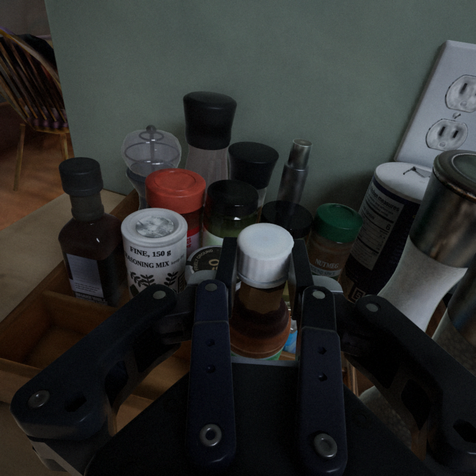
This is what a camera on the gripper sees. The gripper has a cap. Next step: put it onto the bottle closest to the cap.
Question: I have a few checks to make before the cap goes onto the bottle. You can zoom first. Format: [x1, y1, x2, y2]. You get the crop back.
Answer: [210, 190, 320, 300]
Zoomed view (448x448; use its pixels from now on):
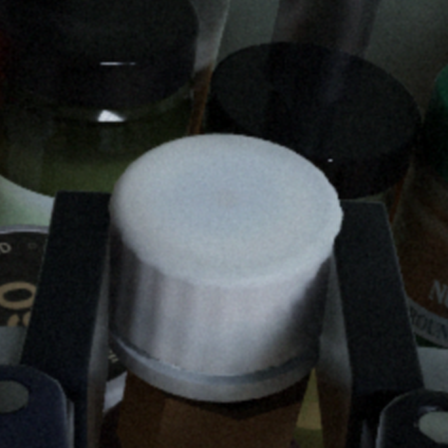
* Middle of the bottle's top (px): (224, 349)
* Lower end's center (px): (215, 313)
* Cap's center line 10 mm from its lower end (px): (220, 256)
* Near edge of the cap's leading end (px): (195, 401)
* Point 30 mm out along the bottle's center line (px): (267, 165)
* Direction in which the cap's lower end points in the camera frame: [-0.01, 0.76, 0.65]
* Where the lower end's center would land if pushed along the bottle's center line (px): (208, 346)
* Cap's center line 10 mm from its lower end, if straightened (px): (228, 254)
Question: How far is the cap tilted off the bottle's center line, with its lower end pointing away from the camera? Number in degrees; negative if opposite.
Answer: 4
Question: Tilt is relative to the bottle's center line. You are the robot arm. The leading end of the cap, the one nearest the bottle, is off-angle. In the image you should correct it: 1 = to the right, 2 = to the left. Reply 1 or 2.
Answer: 2
